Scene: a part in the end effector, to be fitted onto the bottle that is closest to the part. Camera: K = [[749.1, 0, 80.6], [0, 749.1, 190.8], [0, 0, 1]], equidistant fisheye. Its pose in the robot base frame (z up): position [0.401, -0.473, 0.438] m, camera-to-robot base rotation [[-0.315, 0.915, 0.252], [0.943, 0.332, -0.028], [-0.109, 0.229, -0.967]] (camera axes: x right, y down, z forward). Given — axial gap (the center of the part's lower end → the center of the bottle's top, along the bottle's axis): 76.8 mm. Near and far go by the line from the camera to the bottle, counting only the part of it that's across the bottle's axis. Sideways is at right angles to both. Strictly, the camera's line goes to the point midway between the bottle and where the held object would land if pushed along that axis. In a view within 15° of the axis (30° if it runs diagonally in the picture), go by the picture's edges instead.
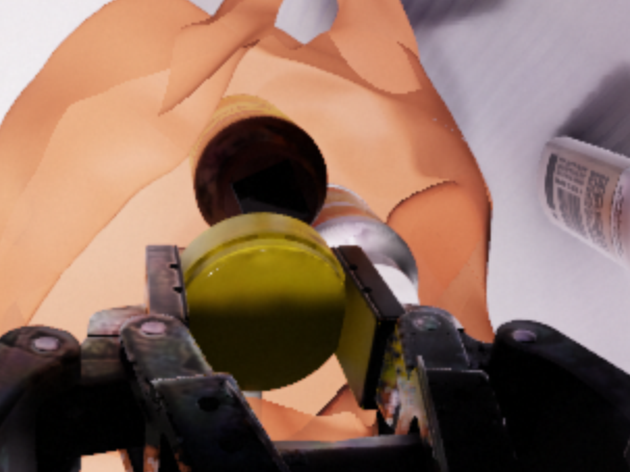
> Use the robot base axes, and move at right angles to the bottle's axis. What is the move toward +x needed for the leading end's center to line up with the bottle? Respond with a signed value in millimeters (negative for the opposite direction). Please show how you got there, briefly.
Move to the right ≈ 13.8 mm, along [-0.70, 0.71, 0.00]
Move away from the viewer ≈ 4.4 mm, along [0.71, 0.70, 0.00]
x: 13.8 × -0.7 + 4.4 × 0.71 = -6.5 mm
Answer: -6.5
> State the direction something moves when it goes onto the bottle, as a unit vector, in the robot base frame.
[0.00, 0.00, -1.00]
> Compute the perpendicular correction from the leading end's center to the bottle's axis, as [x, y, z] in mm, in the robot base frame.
[-6.6, 12.9, 0.0]
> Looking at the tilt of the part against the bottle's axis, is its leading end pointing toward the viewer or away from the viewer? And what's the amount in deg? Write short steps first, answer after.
If it were straight, the part would be seen about 22° from end-on
It's seen about 34° from end-on
Its tail end leans 34 - 22 = 12° away from the viewer, so its leading end points toward the viewer
Answer: Toward, 12°
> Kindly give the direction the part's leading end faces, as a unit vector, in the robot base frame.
[-0.18, -0.12, -0.98]
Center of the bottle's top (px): [271, 201]
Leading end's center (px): [254, 290]
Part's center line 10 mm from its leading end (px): [261, 314]
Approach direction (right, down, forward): [0.11, -0.23, 0.97]
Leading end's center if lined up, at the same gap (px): [315, 282]
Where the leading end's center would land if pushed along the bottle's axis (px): [228, 206]
